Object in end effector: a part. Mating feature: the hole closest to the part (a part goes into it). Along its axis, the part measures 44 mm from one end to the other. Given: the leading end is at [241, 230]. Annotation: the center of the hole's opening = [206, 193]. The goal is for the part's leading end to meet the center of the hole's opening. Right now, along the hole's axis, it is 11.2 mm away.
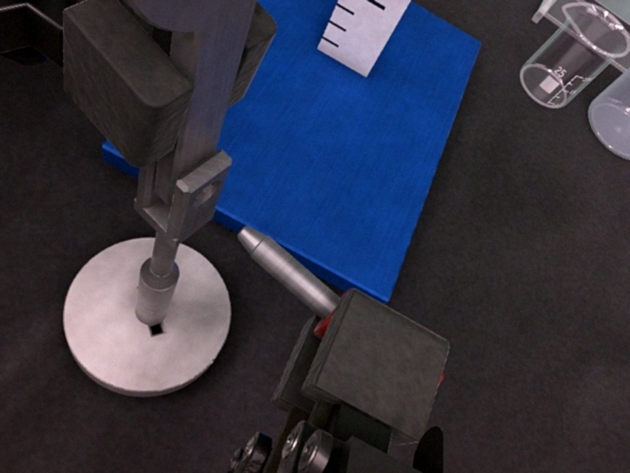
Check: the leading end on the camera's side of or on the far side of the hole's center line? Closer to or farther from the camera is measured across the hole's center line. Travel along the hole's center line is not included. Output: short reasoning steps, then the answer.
Leading end at [241, 230], hole at [206, 193]
Gap along the axis ≈ 11.2 mm
Pushed straight in, it lands at [199, 186]
Its miss has a component of 9.6 px towards the camera
Scale that way ≈ 1.45 px/mm
Offset = 9.6 / 1.45 = 6.6 mm
Answer: camera's side
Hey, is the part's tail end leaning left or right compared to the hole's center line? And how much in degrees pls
5° right
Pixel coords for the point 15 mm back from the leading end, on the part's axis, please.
[304, 285]
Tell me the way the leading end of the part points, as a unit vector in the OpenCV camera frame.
[-0.76, -0.65, 0.01]
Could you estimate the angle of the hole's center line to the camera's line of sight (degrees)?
75
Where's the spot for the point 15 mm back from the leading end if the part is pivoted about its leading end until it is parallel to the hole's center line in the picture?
[299, 290]
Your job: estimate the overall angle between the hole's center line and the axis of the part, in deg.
5
